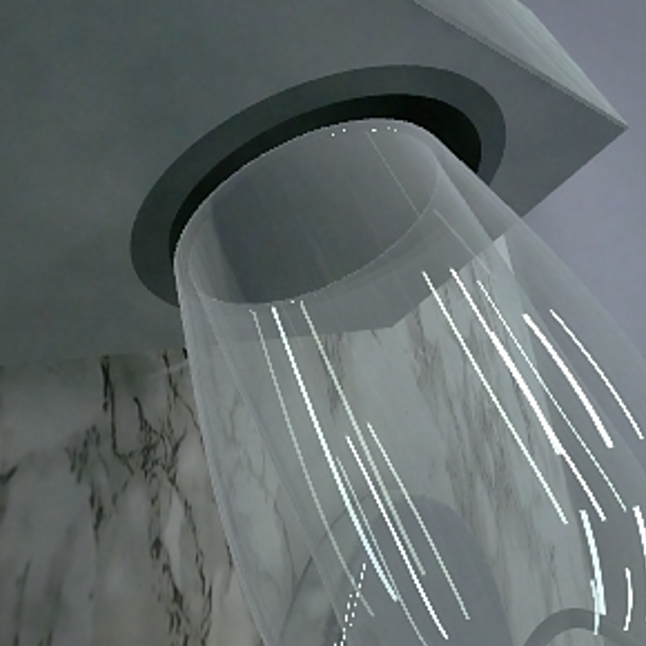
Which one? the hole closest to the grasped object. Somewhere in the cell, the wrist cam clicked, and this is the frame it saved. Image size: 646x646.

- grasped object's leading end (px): [323, 225]
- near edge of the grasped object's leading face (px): [281, 141]
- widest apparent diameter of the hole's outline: 332 px
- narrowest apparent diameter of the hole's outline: 173 px
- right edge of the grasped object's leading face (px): [445, 161]
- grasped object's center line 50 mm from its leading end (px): [447, 453]
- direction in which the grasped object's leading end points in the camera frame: [-0.49, -0.75, 0.44]
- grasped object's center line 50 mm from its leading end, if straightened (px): [428, 464]
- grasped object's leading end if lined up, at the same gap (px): [345, 228]
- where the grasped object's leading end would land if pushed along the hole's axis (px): [317, 212]
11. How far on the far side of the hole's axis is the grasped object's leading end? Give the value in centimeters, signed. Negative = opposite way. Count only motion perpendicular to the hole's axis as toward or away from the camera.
-0.53
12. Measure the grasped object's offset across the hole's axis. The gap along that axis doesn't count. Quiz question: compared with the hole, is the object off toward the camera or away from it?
Toward it
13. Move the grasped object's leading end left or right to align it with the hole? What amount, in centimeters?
right, 0.40 cm
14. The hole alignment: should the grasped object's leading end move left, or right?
right
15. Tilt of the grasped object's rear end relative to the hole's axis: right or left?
right
